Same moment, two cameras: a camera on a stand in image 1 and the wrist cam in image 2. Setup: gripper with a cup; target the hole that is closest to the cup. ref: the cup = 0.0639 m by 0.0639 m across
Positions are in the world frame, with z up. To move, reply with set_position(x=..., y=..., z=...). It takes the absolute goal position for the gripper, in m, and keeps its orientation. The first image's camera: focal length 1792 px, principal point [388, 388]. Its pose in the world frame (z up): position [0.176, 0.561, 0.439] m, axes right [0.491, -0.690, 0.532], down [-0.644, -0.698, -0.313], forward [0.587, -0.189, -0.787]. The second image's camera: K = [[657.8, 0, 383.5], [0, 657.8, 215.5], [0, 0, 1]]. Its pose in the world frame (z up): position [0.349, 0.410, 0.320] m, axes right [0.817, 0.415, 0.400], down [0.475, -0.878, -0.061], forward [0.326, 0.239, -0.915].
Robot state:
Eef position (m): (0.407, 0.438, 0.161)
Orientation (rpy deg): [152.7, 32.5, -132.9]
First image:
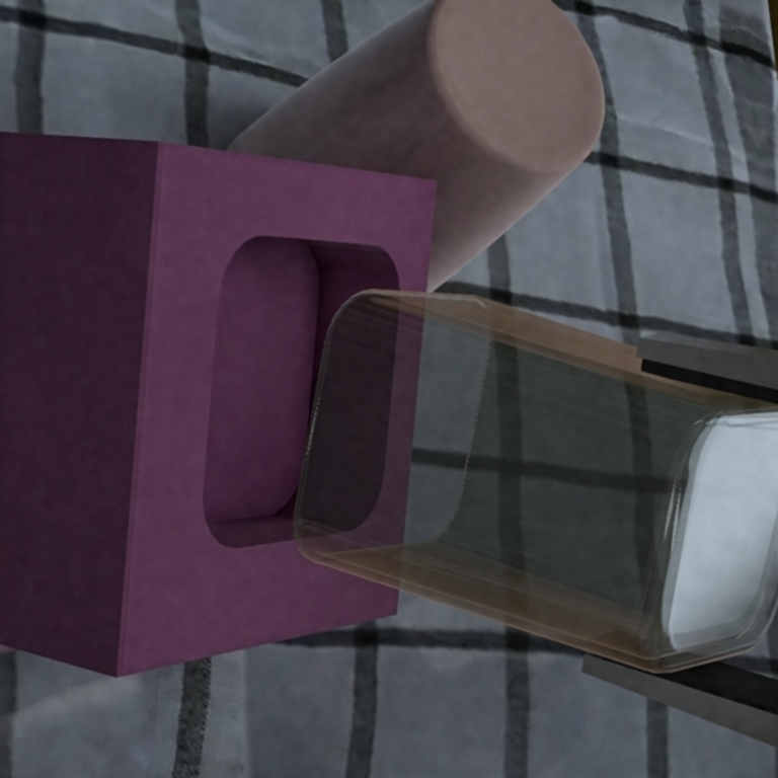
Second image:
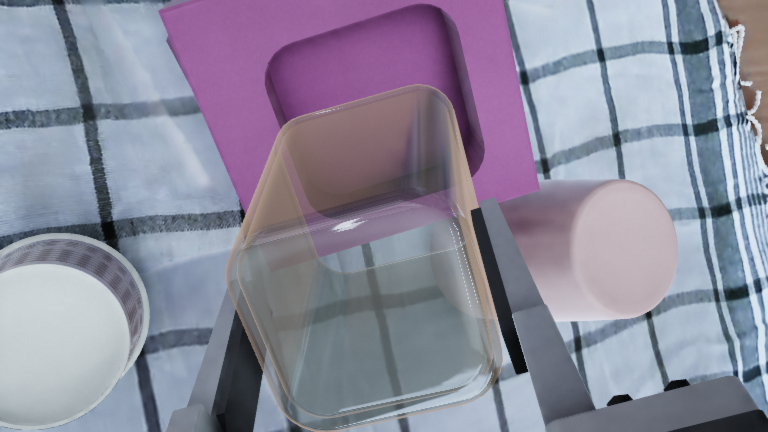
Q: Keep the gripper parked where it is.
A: set_position(x=0.407, y=0.438, z=0.161)

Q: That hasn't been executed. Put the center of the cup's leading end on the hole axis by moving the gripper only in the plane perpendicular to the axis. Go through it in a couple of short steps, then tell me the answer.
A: Now at (0.407, 0.438, 0.161)
Move by (-0.011, 0.015, 0.010)
x: 0.407 - 0.011 = 0.396
y: 0.438 + 0.015 = 0.453
z: 0.161 + 0.010 = 0.171
=> set_position(x=0.396, y=0.453, z=0.171)
